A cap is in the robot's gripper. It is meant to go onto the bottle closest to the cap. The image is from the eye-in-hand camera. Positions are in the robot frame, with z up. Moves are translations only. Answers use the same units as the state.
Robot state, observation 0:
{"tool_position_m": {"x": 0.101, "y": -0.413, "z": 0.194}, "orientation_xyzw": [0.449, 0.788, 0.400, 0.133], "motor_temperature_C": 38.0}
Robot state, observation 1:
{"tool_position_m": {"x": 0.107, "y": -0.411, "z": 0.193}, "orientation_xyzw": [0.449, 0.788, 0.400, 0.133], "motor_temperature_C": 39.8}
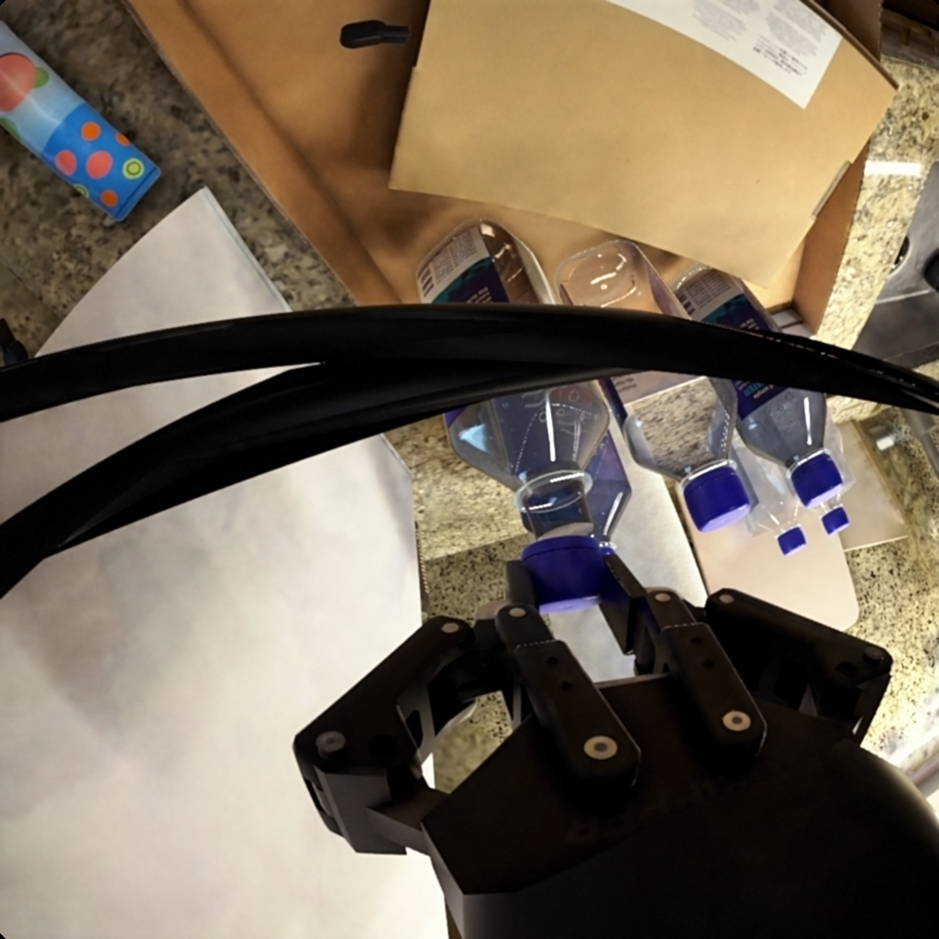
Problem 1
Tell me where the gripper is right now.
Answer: {"x": 0.107, "y": -0.411, "z": 0.193}
